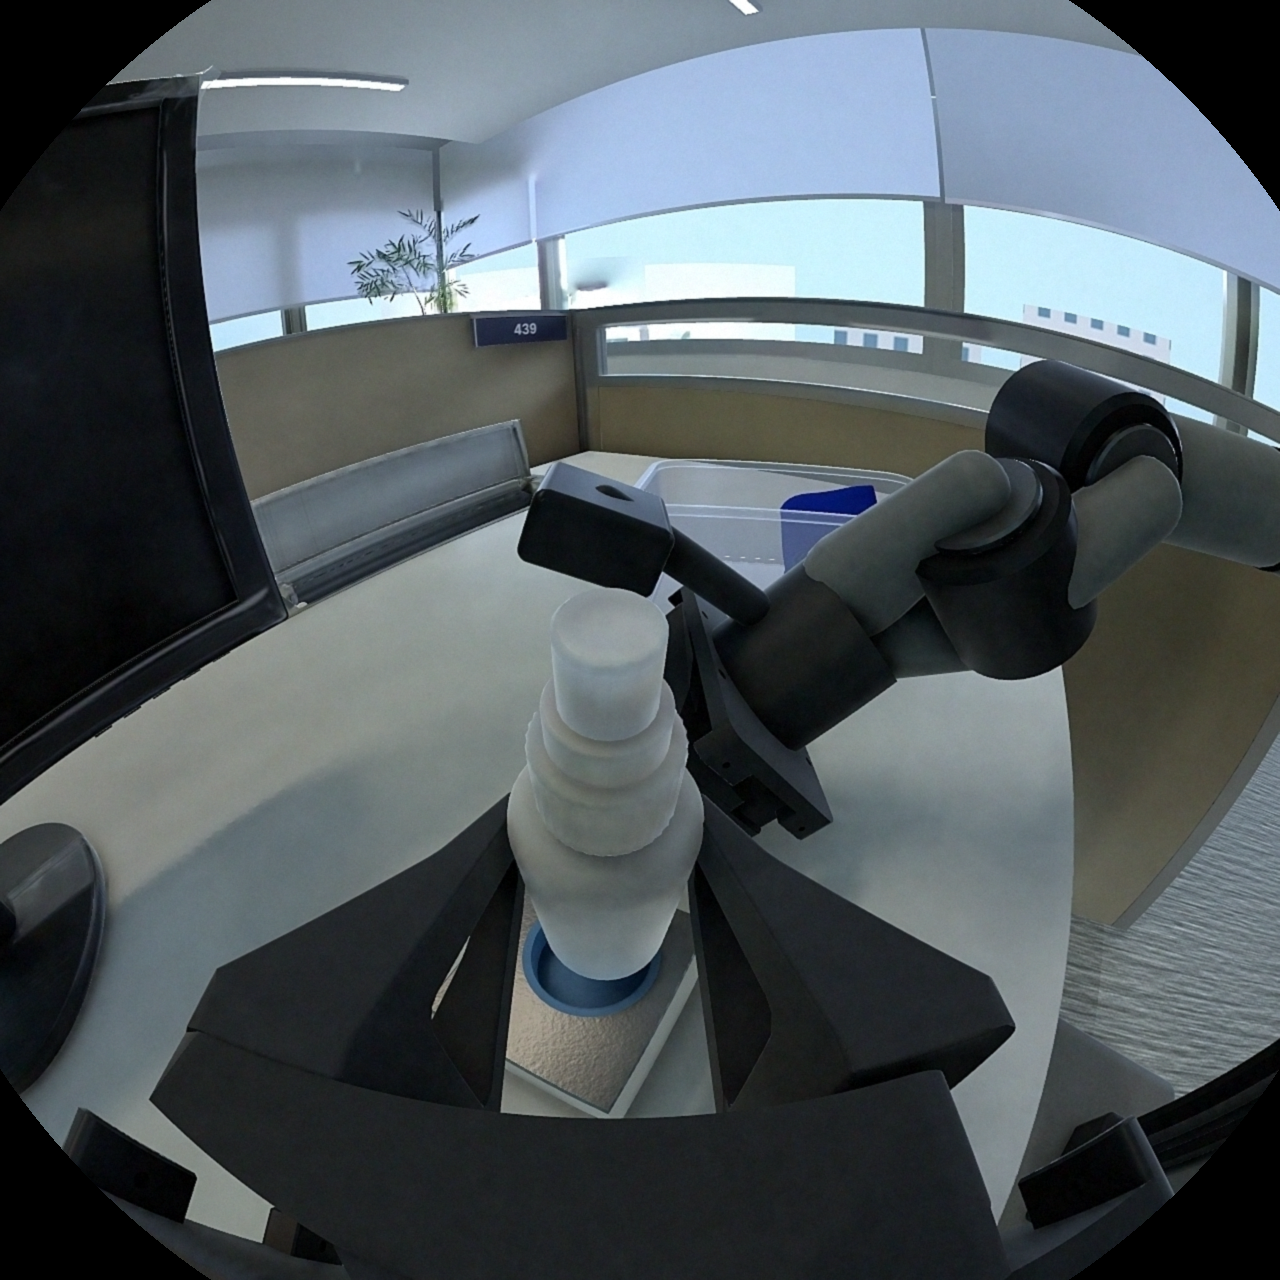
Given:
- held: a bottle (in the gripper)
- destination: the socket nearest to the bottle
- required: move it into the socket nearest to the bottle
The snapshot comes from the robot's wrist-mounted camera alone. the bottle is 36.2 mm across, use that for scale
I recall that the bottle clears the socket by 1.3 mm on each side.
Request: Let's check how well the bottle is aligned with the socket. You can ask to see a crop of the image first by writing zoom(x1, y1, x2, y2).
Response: zoom(340, 440, 960, 1060)
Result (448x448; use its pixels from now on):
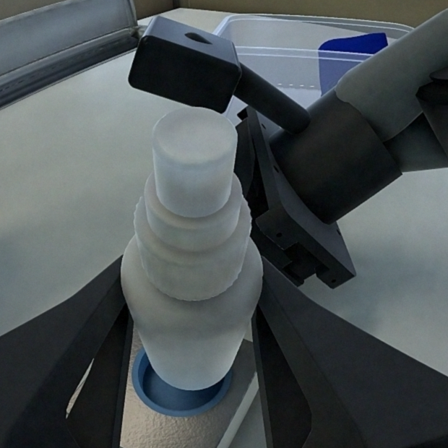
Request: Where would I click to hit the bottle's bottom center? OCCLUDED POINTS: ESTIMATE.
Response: [191, 350]
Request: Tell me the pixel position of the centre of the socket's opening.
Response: [181, 371]
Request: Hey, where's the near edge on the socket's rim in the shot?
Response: [189, 410]
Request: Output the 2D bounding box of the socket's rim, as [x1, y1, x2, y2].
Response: [137, 335, 225, 410]
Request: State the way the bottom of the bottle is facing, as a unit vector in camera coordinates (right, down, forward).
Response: [-0.06, 0.72, 0.69]
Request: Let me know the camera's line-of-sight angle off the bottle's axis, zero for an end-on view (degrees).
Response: 15
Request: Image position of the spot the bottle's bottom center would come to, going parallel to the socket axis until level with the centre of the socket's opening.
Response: [193, 363]
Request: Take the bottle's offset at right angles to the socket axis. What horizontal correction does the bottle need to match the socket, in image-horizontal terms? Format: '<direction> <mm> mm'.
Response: left 6 mm
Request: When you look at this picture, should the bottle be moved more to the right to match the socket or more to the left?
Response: left
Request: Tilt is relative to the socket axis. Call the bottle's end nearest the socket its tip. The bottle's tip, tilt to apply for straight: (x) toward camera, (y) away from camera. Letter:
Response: x
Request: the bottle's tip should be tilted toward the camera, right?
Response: yes
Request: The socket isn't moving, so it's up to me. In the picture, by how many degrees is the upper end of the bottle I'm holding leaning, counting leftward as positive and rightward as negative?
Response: -2°
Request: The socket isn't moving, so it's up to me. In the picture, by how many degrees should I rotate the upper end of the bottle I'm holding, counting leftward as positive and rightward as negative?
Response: 2°
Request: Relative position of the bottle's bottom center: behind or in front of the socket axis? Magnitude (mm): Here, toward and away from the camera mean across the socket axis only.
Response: 3 mm behind
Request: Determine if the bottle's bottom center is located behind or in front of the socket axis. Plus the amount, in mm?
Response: 3 mm behind
